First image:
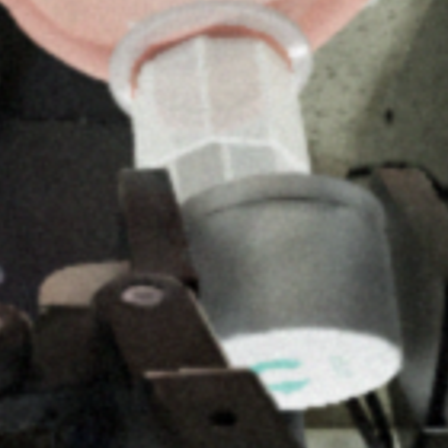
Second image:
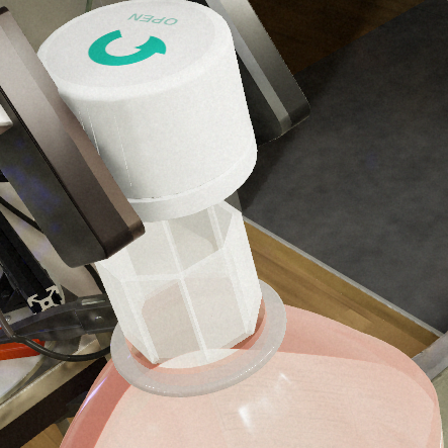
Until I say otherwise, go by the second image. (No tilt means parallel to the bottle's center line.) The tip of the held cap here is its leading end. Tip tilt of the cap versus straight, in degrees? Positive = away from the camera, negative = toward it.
+4°
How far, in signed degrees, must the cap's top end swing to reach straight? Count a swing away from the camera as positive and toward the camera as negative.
+4°
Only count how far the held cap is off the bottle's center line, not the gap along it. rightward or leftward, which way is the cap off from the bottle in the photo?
rightward
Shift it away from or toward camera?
Toward
